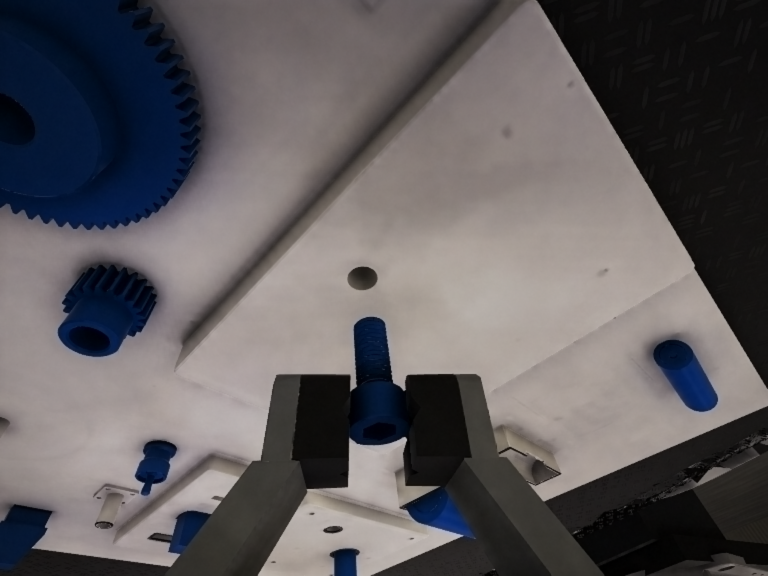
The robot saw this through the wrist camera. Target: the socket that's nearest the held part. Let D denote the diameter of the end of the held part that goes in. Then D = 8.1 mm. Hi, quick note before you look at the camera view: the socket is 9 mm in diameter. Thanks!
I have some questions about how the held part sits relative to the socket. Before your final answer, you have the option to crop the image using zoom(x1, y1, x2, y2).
zoom(230, 190, 460, 420)
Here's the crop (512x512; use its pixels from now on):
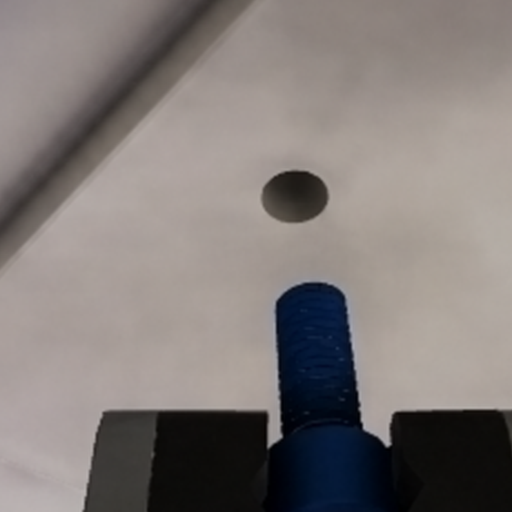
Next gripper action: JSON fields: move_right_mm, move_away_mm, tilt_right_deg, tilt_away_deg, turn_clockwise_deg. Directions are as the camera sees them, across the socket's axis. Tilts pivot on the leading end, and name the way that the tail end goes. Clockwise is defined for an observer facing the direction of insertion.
{"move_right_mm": -0.7, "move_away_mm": 3.2, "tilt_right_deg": 0, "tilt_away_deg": -3, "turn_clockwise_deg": 0}
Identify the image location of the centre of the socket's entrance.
(295, 198)
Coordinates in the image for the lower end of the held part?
(310, 304)
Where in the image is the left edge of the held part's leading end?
(274, 307)
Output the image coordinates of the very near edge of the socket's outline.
(292, 171)
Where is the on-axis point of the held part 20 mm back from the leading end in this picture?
(324, 459)
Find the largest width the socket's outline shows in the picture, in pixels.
66 px
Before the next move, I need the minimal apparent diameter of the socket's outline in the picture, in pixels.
51 px
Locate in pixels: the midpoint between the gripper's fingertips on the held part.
(327, 427)
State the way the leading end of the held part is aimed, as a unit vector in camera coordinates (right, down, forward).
[-0.10, -0.68, 0.72]
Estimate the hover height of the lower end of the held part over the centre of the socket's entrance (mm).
23.4 mm
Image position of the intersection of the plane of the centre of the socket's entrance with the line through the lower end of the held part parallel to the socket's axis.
(298, 179)
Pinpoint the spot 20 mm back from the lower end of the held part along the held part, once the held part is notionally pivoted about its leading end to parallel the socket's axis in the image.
(324, 453)
